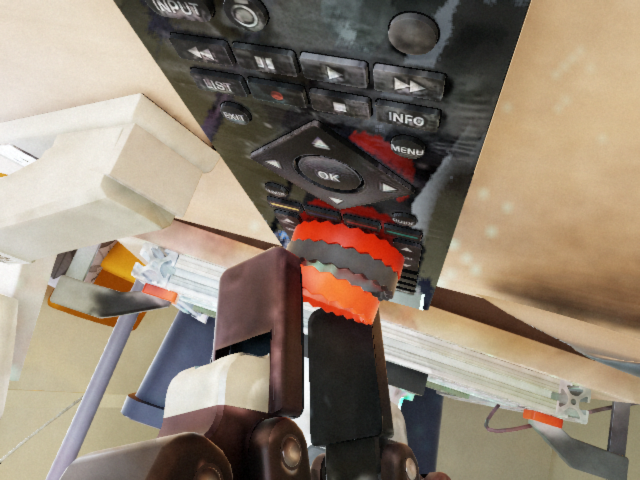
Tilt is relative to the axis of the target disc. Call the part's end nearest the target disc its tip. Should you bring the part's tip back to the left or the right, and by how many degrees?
The left, 4.0°
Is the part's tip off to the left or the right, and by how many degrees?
The right, 4.0°
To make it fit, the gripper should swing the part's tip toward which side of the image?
Left
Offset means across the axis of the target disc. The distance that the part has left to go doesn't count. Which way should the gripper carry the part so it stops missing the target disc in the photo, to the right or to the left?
It should carry it to the right.
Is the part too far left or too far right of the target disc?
left
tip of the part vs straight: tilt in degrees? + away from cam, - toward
-4.1°
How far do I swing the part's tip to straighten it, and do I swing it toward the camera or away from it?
4.1°, away from the camera
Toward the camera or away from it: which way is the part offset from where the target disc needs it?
Toward
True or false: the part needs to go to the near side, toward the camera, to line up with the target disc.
False
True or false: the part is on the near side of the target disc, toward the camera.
True
